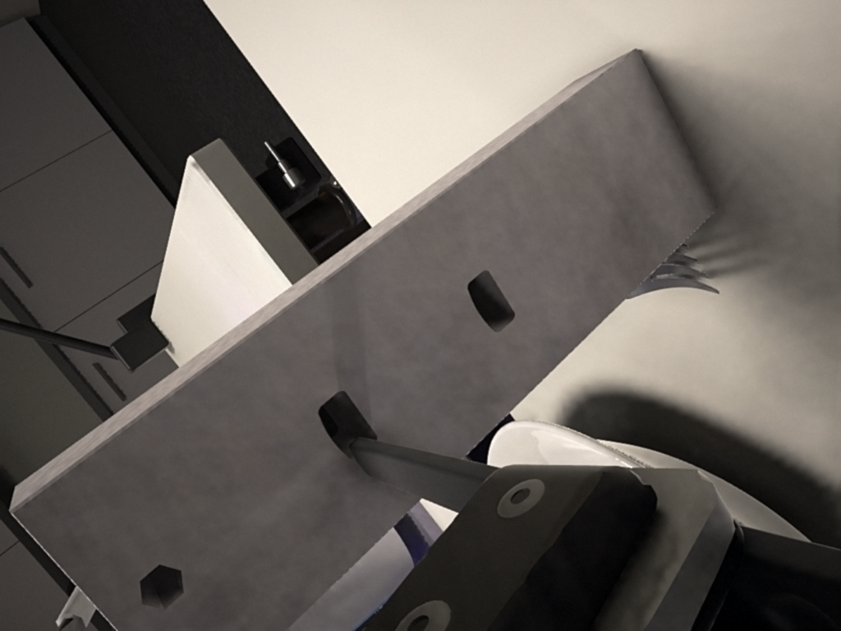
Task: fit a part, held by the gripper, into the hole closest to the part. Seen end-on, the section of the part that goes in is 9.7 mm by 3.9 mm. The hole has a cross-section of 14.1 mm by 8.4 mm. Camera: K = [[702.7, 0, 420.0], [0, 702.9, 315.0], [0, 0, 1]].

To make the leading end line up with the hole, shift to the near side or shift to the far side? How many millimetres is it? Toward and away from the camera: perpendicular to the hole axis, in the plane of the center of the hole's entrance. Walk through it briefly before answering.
Leading end at [361, 456], hole at [346, 426]
Gap along the axis ≈ 1.4 mm
Pushed straight in, it lands at [359, 455]
Its miss has a component of 19.8 px to the far side
Scale that way ≈ 4.38 px/mm
Offset = 19.8 / 4.38 = 4.5 mm
Answer: 4.5 mm to the near side

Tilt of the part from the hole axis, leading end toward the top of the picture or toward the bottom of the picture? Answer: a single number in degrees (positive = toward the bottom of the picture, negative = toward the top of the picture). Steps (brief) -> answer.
Leading end at [361, 456]
50 mm back along its center line: [490, 499]
If it were straight, that would be at [496, 498]
The difference has a component of 2.2 px toward the bottom of the picture
At about 7.05 px/mm, that's 2.2 / 7.05 = 0.3 mm
Its tail end leans asin(0.3 / 50) = 0° that way
Answer: 0

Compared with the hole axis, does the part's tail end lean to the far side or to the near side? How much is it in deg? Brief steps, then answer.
Leading end at [361, 456]
50 mm back along its center line: [490, 499]
If it were straight, that would be at [496, 498]
The difference has a component of 5.9 px to the near side
At about 5.69 px/mm, that's 5.9 / 5.69 = 1.0 mm
Its tail end leans asin(1.0 / 50) = 1° that way, so its leading end points to the far side
Answer: 1 degree to the near side

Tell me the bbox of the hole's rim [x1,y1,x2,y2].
[318, 391, 377, 459]

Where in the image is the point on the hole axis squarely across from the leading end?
[349, 427]
